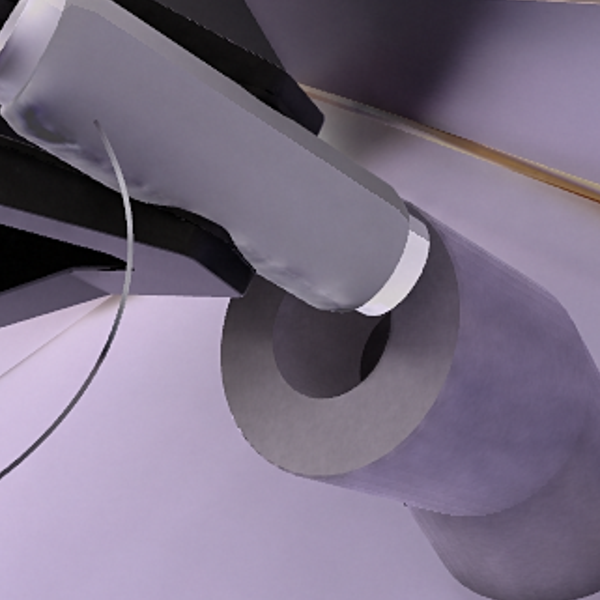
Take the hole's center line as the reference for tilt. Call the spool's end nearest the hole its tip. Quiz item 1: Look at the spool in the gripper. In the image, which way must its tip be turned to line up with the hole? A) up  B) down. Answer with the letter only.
A
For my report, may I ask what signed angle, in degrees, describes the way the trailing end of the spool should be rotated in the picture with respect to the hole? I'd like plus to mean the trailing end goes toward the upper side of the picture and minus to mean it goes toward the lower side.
-4°
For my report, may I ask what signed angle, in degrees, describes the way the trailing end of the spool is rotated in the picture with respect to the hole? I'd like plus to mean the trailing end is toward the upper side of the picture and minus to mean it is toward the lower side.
+4°
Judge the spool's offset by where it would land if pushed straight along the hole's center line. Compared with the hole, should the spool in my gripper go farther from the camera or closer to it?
It should go farther from the camera.
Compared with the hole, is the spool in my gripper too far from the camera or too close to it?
It's too close to the camera.
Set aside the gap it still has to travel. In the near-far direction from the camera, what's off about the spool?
It's too near the camera.
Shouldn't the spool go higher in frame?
No
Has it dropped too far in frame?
No
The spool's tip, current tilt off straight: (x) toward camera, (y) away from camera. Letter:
x
